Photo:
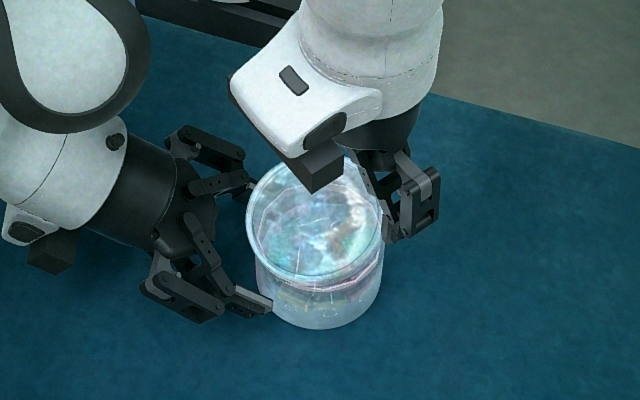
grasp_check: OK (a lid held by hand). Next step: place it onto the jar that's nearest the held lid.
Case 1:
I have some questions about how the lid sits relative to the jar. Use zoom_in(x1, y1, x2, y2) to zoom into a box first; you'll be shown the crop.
zoom_in(160, 110, 430, 380)
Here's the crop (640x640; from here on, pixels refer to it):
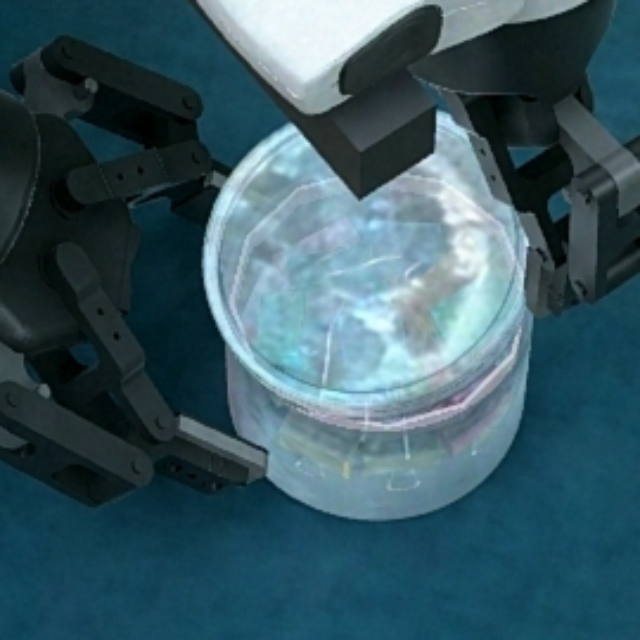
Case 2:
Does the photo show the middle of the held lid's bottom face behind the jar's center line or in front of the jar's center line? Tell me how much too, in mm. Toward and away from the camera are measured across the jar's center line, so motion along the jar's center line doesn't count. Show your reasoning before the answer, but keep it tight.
Bottom at (372, 265), jar at (379, 294)
Gap along the axis ≈ 23.6 mm
Pushed straight on, it lands at (371, 302)
Its miss has a component of 8.3 px toward the viewer
Scale that way ≈ 2.79 px/mm
Offset = 8.3 / 2.79 = 3.0 mm
So: in front, 3.0 mm
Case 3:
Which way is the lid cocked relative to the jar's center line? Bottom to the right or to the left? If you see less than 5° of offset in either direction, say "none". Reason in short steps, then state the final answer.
Bottom at (372, 265)
10 mm back along its center line: (368, 252)
If it were straight, that would be at (373, 248)
The difference has a component of 4.8 px to the left
At about 3.29 px/mm, that's 4.8 / 3.29 = 1.5 mm
Its tail end leans asin(1.5 / 10) = 9° that way, so its bottom points to the right
So: right
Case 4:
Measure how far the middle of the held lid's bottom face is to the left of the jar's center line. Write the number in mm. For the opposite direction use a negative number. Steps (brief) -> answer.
Bottom at (372, 265), jar at (379, 294)
Gap along the axis ≈ 23.6 mm
Pushed straight on, it lands at (371, 302)
Its miss has a component of 7.5 px to the left
Scale that way ≈ 3.2 px/mm
Offset = 7.5 / 3.2 = 2.3 mm
So: 2.3
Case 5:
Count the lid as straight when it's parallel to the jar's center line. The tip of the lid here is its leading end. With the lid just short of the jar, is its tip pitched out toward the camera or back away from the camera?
Back away from the camera
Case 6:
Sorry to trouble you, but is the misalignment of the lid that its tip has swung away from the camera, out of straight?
Yes
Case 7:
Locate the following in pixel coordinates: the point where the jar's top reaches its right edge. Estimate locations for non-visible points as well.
(527, 300)
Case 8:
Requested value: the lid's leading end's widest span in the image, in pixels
331 px
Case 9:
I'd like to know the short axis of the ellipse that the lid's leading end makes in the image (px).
302 px
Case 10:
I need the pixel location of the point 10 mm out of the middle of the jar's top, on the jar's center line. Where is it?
(379, 279)
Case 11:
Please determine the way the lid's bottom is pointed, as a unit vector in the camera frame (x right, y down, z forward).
[0.13, 0.39, 0.91]
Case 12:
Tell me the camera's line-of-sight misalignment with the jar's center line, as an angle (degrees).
30°
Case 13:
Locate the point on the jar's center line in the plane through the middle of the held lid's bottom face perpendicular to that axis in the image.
(380, 257)
